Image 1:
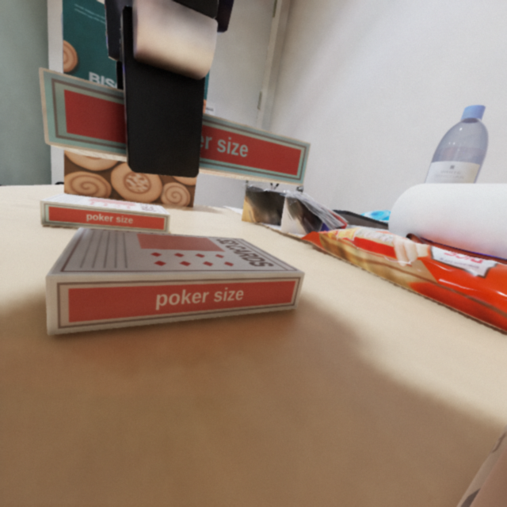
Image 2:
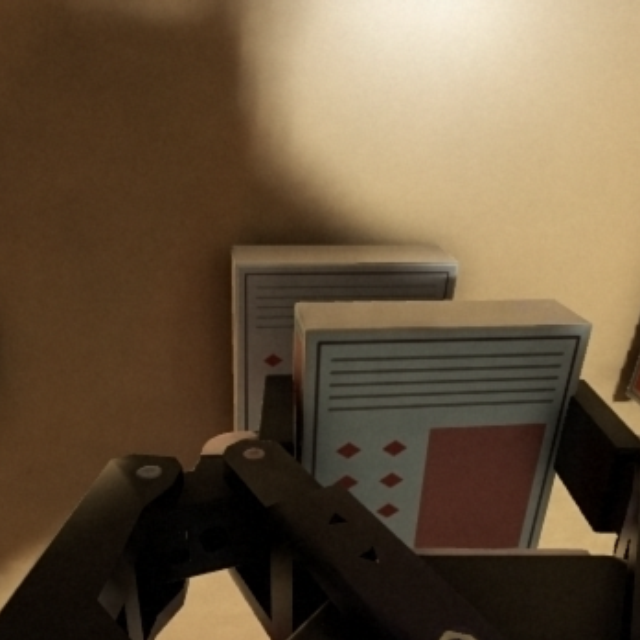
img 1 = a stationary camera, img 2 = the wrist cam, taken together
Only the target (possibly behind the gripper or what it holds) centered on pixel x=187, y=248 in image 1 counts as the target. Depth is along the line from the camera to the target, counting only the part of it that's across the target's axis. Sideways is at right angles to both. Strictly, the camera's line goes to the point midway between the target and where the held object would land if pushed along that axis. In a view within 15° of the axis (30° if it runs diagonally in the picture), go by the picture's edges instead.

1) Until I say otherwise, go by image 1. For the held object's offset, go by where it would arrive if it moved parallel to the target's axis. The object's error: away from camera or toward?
Away from the camera.
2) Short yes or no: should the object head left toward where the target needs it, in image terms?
No
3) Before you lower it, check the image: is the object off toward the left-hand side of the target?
Yes
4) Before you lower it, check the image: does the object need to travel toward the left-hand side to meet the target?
No
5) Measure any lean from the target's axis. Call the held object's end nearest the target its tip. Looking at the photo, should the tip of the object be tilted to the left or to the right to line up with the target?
To the left.
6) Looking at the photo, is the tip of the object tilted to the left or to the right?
To the right.
